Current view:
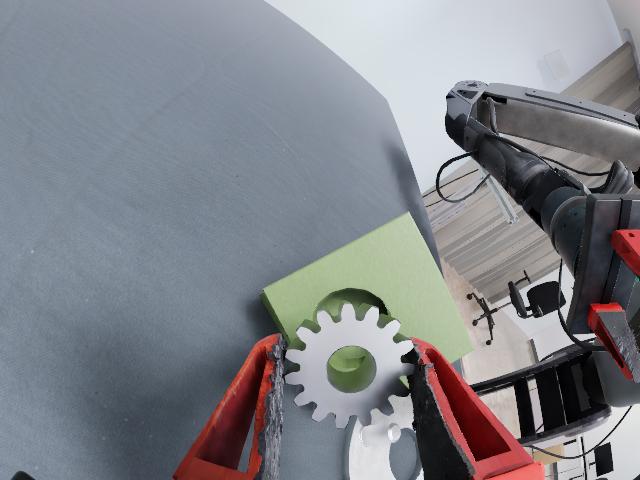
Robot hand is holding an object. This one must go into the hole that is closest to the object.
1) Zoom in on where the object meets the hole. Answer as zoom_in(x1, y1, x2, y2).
zoom_in(270, 260, 460, 450)
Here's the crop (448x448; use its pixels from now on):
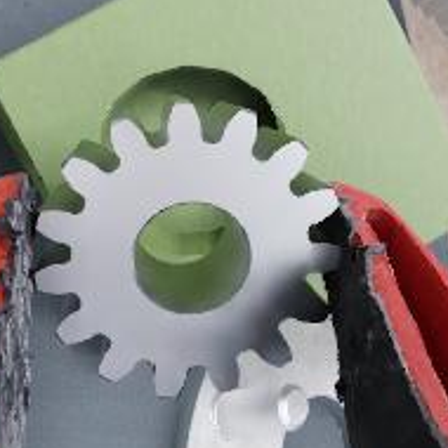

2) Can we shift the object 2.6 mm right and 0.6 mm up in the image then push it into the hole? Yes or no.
No. Swing the object's tail end 4° left and 7° down in the image, pivoting on its leading end. Then make that move, and push it straight in.

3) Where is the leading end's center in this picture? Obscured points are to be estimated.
(179, 220)

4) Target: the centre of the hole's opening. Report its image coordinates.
(191, 164)

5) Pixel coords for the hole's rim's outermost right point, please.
(290, 162)

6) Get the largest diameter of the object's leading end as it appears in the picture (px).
251

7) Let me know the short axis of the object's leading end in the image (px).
238

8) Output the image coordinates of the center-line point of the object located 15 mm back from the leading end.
(186, 240)

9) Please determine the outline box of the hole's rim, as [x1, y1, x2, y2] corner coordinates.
[92, 65, 290, 255]

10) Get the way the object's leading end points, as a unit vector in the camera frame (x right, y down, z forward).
[0.02, 0.18, 0.98]

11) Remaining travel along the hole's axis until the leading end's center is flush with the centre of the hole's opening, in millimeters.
Can't tell exactly from nearly end-on: roughly 25 to 41 mm. A side view would settle it.

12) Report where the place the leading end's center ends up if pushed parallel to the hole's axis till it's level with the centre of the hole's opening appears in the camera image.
(179, 166)

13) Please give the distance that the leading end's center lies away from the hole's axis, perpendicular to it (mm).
2.7

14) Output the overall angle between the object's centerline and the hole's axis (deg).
8
